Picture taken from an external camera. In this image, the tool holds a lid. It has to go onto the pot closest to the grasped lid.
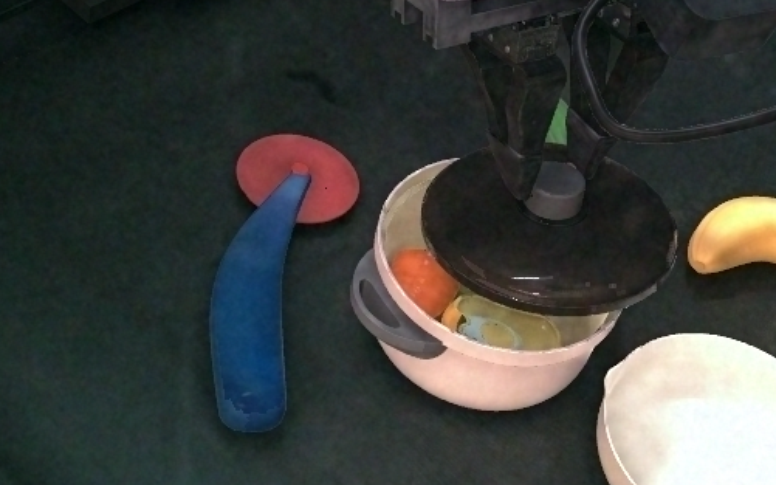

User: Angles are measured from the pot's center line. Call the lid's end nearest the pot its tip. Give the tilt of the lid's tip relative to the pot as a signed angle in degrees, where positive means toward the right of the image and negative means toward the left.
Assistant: +9°
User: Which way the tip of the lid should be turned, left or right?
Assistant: It should be turned to the left.
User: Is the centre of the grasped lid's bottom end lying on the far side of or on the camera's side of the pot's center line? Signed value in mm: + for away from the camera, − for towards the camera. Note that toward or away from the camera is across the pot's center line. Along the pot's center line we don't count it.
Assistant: +5.8
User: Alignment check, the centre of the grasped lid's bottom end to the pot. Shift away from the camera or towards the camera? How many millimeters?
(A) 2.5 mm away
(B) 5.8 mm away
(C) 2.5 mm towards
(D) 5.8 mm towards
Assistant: D
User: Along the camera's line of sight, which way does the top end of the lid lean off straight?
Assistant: Away from the camera
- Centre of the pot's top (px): [505, 249]
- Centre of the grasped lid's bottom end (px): [548, 231]
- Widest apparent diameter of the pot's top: 259 px
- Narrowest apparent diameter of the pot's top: 184 px
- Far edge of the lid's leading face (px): [577, 161]
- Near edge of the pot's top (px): [468, 341]
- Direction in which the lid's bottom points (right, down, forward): [-0.11, 0.79, 0.60]
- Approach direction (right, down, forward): [-0.24, 0.69, 0.69]
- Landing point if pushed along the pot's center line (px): [539, 253]
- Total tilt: 11 degrees
